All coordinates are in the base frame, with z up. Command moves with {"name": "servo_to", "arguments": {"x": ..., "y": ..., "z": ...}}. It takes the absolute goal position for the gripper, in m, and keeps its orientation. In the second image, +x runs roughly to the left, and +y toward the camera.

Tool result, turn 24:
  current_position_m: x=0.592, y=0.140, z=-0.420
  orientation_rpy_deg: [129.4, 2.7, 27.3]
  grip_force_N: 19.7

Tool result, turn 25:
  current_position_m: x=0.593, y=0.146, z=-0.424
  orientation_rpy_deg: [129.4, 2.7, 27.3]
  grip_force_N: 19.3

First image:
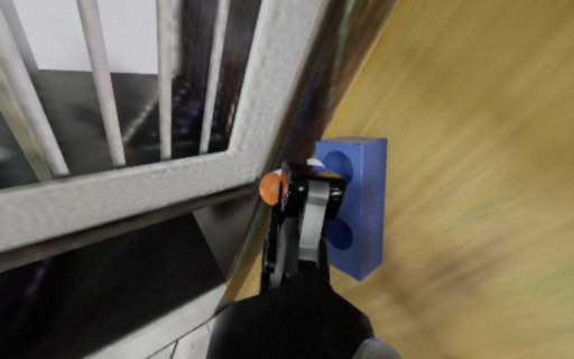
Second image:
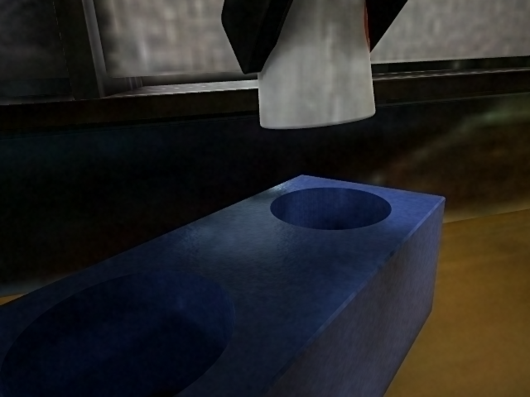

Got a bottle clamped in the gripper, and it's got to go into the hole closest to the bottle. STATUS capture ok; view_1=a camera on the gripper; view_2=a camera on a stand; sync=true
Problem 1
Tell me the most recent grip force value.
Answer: 19.3 N
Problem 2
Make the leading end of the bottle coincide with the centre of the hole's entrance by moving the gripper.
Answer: {"name": "servo_to", "arguments": {"x": 0.589, "y": 0.147, "z": -0.452}}
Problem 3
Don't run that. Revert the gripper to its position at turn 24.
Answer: {"name": "servo_to", "arguments": {"x": 0.592, "y": 0.140, "z": -0.420}}
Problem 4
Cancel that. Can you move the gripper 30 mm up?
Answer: {"name": "servo_to", "arguments": {"x": 0.593, "y": 0.146, "z": -0.394}}
